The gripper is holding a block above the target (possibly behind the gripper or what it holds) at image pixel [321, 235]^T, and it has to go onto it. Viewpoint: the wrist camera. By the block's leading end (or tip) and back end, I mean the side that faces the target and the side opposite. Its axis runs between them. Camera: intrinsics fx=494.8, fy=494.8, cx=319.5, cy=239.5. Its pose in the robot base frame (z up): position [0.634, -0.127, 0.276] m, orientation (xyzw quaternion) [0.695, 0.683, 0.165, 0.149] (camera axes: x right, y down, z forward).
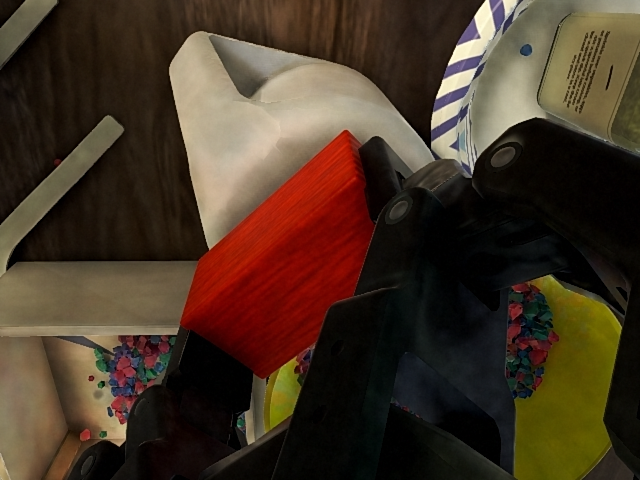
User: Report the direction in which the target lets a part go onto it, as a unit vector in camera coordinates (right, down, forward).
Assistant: [-0.03, -0.43, 0.90]
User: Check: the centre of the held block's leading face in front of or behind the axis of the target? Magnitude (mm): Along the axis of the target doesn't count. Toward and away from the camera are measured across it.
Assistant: in front, 4.1 mm
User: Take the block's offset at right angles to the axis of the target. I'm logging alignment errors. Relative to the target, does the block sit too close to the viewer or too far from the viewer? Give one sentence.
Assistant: It sits too close to the viewer.
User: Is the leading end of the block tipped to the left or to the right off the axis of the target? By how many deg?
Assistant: 0°
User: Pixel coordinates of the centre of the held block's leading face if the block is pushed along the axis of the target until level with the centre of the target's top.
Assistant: (302, 223)
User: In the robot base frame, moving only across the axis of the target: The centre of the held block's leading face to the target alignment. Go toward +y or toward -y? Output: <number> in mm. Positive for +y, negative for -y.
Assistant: 5.6
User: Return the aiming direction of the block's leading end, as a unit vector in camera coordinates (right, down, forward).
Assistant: [-0.03, -0.53, 0.84]
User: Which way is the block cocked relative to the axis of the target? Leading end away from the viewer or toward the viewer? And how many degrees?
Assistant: toward, 7°
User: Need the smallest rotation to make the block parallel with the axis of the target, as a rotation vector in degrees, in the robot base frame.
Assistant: [0, -7, 0]
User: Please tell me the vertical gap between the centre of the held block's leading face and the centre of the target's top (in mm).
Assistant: 4.8 mm
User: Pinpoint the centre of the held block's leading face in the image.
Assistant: (302, 230)
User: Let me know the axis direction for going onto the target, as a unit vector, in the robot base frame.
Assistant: [0.00, 0.00, -1.00]
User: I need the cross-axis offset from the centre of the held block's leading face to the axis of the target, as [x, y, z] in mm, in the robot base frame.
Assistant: [4.1, 5.6, 0.0]
